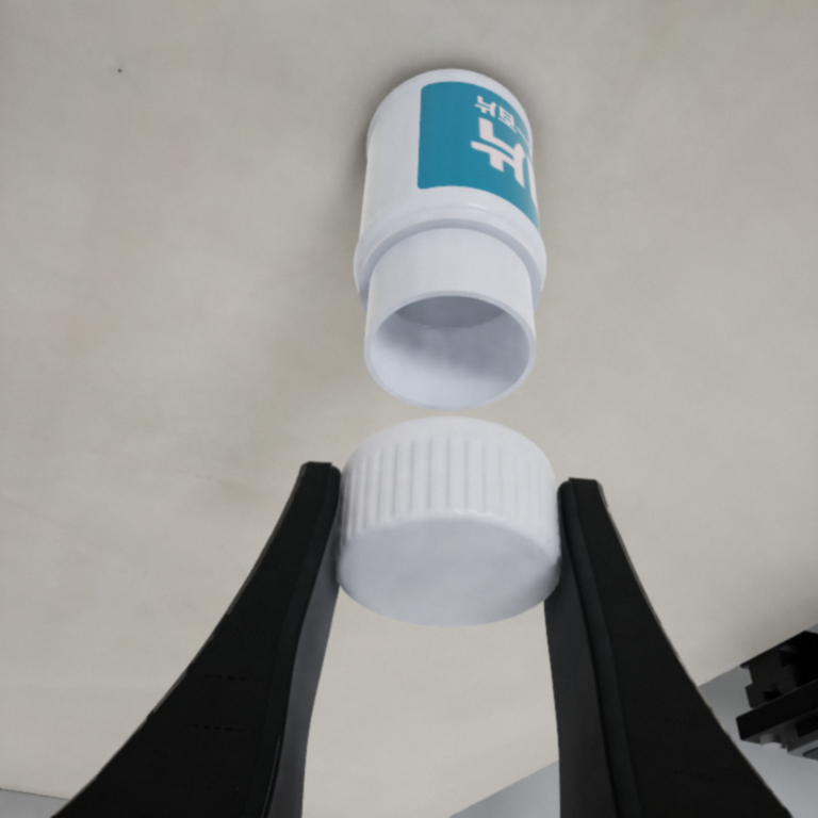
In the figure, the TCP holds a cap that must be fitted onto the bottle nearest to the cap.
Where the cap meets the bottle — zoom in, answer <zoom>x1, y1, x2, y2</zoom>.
<zoom>260, 220, 710, 670</zoom>
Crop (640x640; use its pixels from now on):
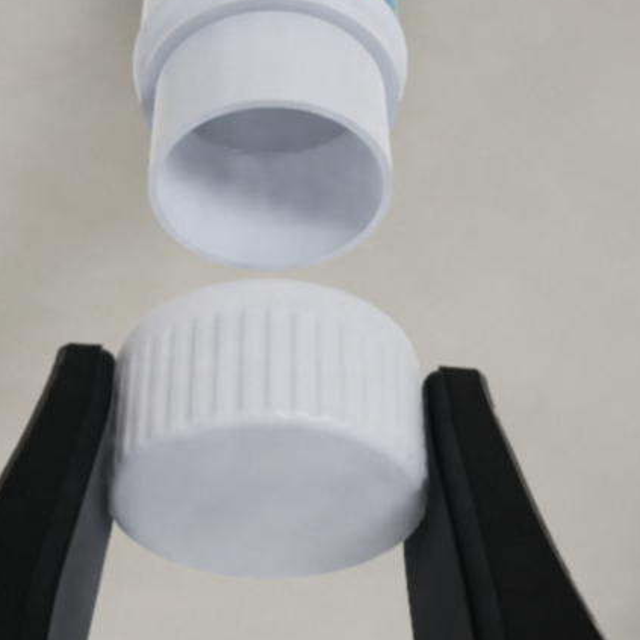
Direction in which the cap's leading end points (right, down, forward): [0.03, -0.76, 0.65]
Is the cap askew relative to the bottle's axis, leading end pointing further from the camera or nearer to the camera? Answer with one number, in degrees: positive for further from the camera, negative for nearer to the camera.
0
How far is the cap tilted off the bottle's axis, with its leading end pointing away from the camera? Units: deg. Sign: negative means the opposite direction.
0
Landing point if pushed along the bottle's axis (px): (266, 233)
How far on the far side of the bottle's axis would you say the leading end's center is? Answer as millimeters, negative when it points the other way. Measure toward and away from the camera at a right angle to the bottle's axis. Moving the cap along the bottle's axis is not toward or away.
+7.7
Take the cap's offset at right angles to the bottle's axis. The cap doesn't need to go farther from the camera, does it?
No, it doesn't.
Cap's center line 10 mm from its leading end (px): (265, 446)
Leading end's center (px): (266, 374)
